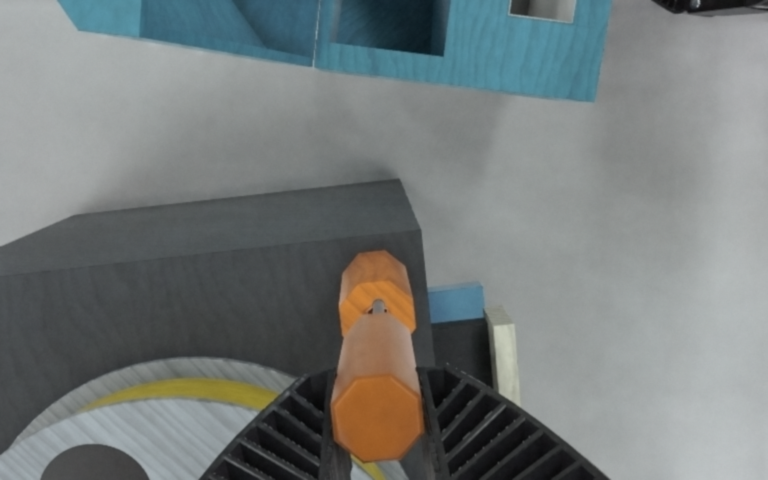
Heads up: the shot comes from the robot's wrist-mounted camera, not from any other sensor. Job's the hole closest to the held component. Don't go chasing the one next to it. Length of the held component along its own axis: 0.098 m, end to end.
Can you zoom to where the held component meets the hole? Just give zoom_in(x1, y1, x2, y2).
zoom_in(320, 210, 460, 350)
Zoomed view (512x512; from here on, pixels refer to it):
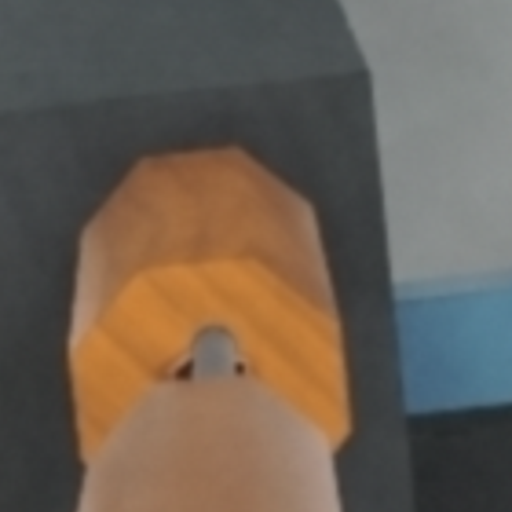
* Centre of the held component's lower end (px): [214, 343]
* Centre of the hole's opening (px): [210, 393]
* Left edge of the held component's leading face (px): [191, 344]
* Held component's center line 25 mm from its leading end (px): [213, 411]
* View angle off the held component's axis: 10 degrees
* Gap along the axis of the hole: 15 mm
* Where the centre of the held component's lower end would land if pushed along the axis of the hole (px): [210, 295]
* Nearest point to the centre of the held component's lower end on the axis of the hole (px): [214, 447]

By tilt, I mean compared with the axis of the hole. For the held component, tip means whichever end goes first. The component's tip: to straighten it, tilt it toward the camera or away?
Toward, by 5°.

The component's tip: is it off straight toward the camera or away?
Away, by 5°.

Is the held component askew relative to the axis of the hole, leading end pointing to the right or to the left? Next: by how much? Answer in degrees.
1 degree right

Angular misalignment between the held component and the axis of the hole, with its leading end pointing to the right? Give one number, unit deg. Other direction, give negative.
+1

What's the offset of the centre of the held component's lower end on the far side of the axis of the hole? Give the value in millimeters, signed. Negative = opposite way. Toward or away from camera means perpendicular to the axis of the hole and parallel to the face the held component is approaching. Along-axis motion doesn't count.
-8

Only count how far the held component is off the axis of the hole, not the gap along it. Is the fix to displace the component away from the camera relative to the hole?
Yes
